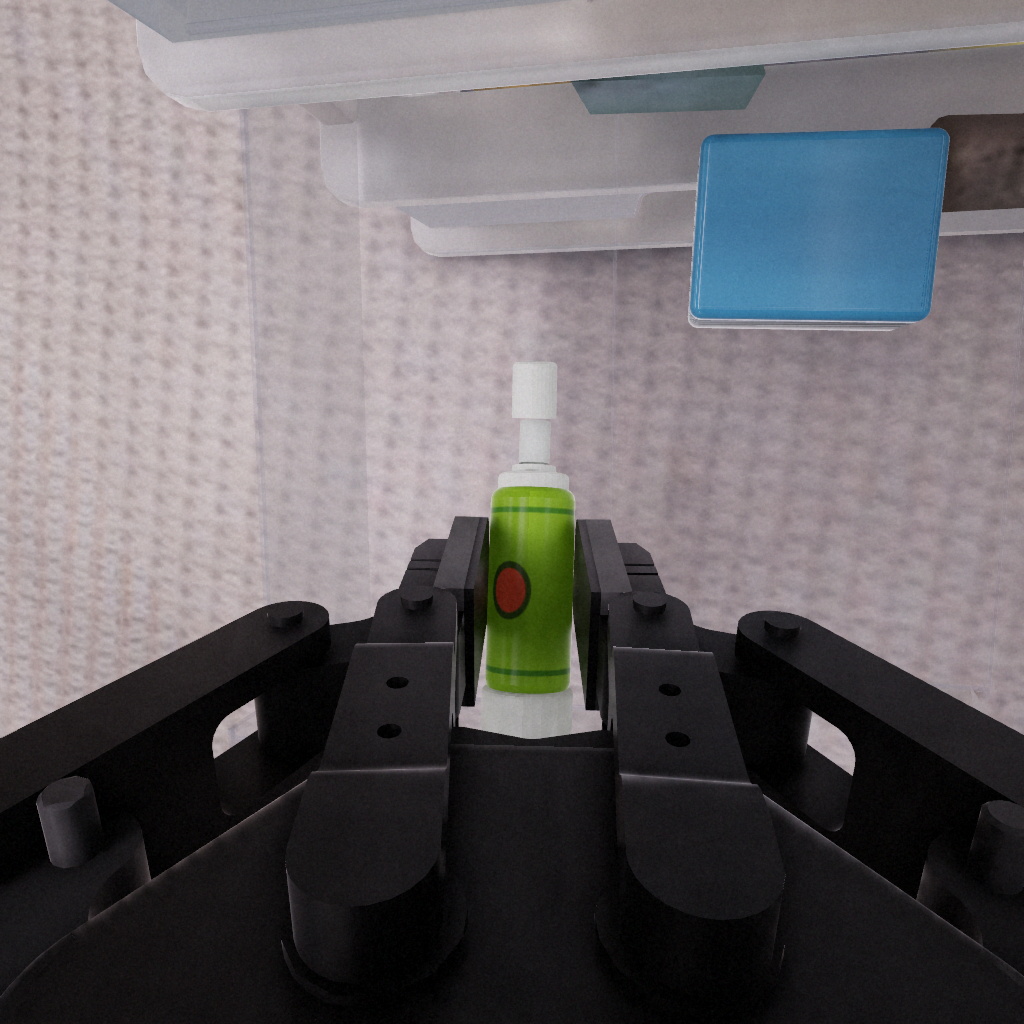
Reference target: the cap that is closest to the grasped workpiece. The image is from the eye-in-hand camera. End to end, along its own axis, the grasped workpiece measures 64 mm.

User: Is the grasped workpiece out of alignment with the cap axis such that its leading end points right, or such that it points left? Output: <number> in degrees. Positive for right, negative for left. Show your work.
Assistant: Leading end at [535, 422]
50 mm back along its center line: [528, 662]
If it were straight, that would be at [531, 651]
The difference has a component of 2.8 px left
At about 4.7 px/mm, that's 2.8 / 4.7 = 0.6 mm
Its tail end leans asin(0.6 / 50) = 1° that way, so its leading end points right
Answer: 1
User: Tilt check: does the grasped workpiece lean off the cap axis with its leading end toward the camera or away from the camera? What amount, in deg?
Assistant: 11° away
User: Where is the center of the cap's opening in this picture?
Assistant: [534, 417]
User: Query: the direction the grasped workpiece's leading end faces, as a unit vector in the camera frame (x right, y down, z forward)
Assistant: [0.03, -1.00, 0.06]
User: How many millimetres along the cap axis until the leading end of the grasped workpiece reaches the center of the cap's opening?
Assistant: 0.9 mm
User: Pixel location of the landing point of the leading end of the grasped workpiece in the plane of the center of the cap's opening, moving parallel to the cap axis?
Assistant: [535, 417]
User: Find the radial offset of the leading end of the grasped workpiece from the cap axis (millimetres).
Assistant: 1.8
